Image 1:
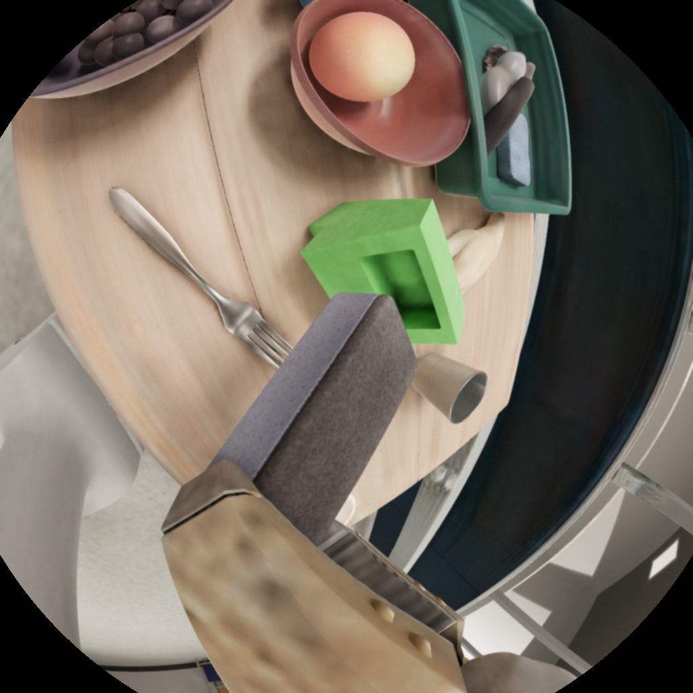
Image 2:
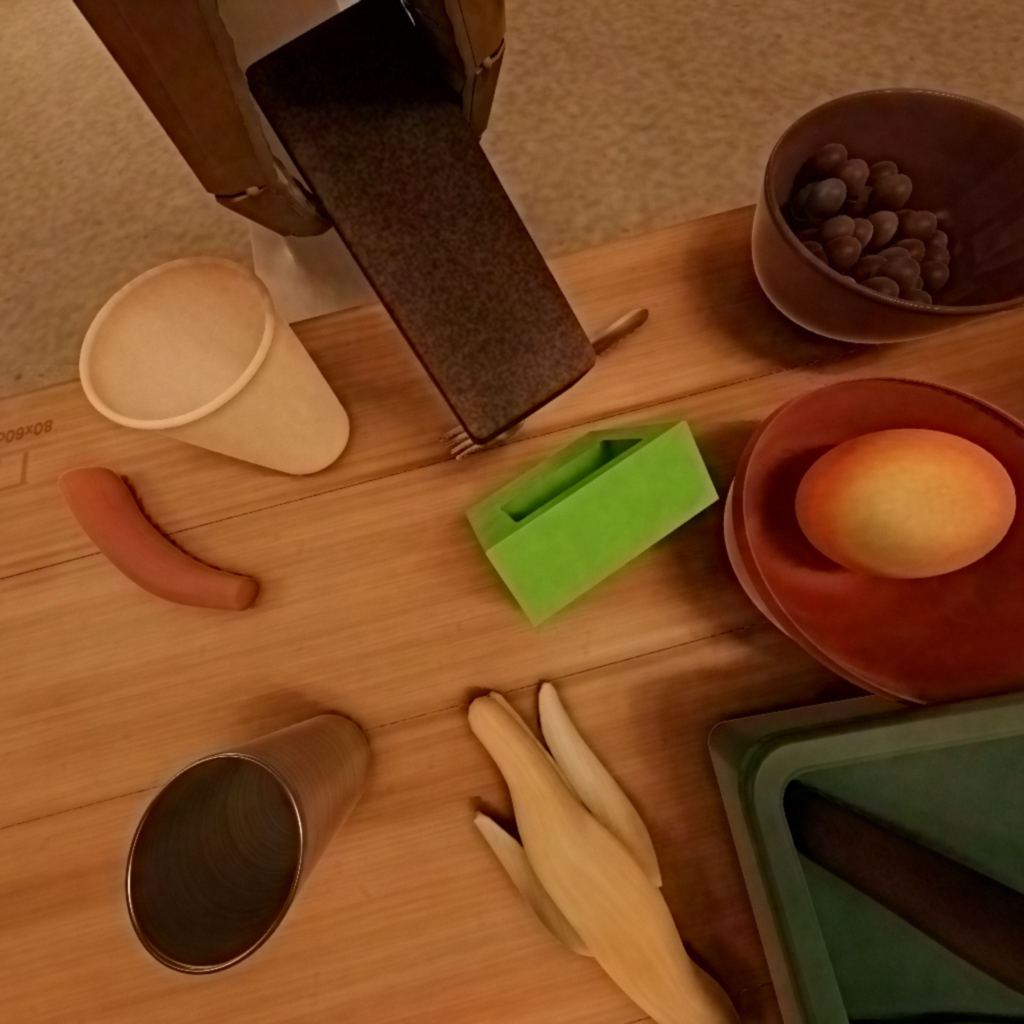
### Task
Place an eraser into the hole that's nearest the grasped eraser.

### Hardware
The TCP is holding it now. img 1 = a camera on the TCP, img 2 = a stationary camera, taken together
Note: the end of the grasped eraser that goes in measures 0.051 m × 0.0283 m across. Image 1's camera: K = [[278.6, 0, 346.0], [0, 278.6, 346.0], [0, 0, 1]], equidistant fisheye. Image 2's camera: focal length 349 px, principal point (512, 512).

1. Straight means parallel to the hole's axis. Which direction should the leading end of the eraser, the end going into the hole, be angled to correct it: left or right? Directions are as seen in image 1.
left
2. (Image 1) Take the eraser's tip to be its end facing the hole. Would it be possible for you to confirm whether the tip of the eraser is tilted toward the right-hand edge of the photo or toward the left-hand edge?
It is tilted toward the right-hand edge.
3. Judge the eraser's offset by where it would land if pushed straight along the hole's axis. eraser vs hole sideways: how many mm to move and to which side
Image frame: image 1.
1.8 mm, right
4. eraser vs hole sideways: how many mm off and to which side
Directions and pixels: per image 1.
1.8 mm, left
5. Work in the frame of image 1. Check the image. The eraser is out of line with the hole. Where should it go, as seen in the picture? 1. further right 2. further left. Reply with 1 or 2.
1
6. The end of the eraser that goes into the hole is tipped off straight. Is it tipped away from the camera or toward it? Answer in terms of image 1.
toward
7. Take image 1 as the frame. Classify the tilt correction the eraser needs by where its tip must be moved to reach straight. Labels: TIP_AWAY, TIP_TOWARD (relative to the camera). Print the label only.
TIP_AWAY
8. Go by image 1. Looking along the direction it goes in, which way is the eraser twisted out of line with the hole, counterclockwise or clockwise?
It's twisted 3.9° clockwise out of line.
